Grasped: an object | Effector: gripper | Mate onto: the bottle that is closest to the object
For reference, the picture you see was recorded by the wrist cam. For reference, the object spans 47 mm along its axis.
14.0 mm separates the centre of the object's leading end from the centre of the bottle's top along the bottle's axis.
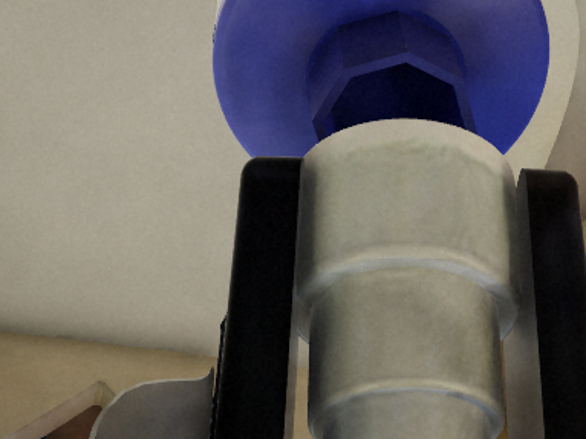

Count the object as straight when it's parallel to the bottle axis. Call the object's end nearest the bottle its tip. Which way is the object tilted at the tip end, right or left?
Right
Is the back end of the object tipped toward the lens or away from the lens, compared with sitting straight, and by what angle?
Away from the lens, 20°
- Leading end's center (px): (403, 187)
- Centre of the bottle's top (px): (395, 127)
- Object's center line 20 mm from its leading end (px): (403, 333)
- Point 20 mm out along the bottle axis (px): (411, 211)
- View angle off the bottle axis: 31 degrees
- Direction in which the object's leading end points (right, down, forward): [-0.03, -0.75, 0.66]
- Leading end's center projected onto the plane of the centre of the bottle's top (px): (393, 130)
